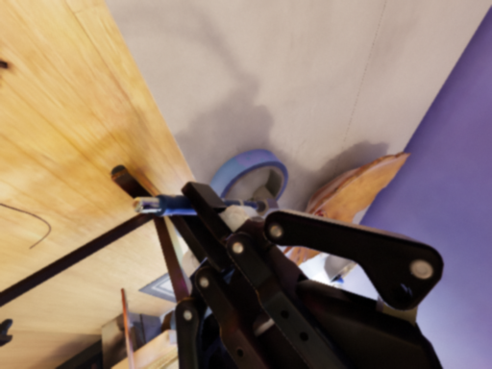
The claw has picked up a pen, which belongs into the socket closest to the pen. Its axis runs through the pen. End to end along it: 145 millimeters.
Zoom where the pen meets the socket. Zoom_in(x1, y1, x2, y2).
zoom_in(220, 150, 320, 250)
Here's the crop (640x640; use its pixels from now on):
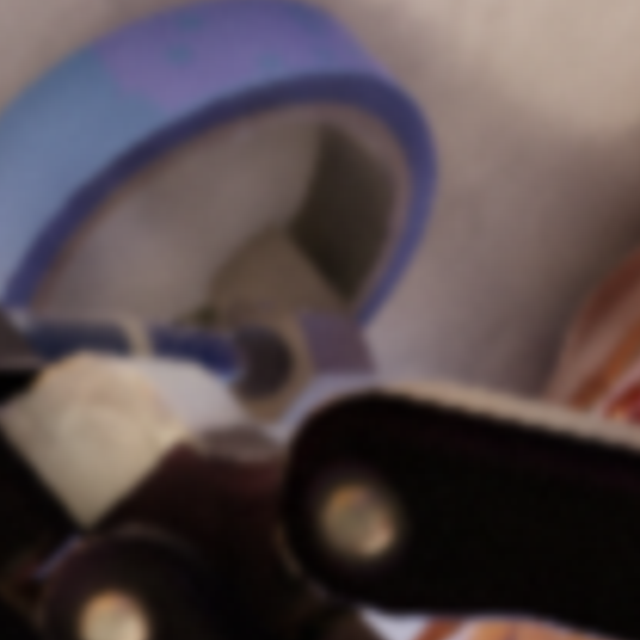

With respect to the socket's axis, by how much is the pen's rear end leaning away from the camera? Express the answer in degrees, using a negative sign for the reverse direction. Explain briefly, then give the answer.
Leading end at x=241, y=361
50 mm back along its center line: x=112, y=359
If it were straight, that would be at x=113, y=358
The difference has a component of 0.5 px farther from the camera
At about 6.94 px/mm, that's 0.5 / 6.94 = 0.1 mm
Its rear end leans asin(0.1 / 50) = 0° that way
Final answer: 0

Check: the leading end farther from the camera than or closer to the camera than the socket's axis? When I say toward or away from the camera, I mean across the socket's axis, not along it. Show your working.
Leading end at x=241, y=361, socket at x=254, y=361
Gap along the axis ≈ 1.5 mm
Pushed straight in, it lands at x=244, y=361
Its miss has a component of 9.6 px farther from the camera
Scale that way ≈ 5.66 px/mm
Offset = 9.6 / 5.66 = 1.7 mm
Final answer: Farther

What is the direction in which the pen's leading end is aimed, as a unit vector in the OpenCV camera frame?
[0.39, 0.11, 0.91]

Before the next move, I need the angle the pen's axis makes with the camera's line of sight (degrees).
20

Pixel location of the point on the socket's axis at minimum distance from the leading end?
x=251, y=361
